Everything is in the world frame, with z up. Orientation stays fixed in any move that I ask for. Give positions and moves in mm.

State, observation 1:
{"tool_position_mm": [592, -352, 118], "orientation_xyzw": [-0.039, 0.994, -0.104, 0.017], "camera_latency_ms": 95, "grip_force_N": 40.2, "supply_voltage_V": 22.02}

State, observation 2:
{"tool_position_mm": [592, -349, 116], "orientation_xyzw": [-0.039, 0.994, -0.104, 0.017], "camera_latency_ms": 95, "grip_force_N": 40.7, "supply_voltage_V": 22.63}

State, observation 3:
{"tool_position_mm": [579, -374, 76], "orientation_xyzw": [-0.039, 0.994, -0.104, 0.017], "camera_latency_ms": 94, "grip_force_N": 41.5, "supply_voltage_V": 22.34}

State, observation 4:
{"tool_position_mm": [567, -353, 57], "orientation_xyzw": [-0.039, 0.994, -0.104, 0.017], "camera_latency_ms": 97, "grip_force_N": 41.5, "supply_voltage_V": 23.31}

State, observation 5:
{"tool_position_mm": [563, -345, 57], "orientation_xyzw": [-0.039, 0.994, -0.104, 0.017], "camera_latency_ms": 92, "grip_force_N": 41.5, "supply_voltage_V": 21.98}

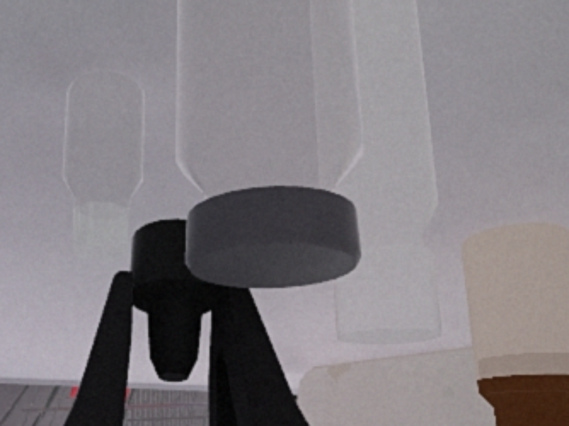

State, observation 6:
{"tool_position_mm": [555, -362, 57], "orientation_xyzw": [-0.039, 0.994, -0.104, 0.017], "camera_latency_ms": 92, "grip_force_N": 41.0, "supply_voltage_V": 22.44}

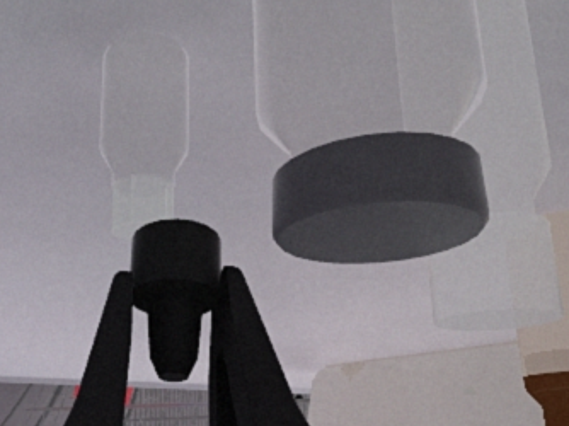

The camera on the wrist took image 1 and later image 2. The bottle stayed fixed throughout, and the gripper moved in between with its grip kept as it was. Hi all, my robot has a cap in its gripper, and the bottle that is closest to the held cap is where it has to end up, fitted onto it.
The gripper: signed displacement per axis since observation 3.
[-24, 12, -19]
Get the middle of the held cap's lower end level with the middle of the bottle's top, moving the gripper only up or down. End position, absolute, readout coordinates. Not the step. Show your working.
Now at [555, -362, 57]
Move by [0, 0, -4]
x: 555 + 0 = 555
y: -362 + 0 = -362
z: 57 - 4 = 53
Answer: [555, -362, 53]
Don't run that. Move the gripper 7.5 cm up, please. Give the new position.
[555, -362, 132]
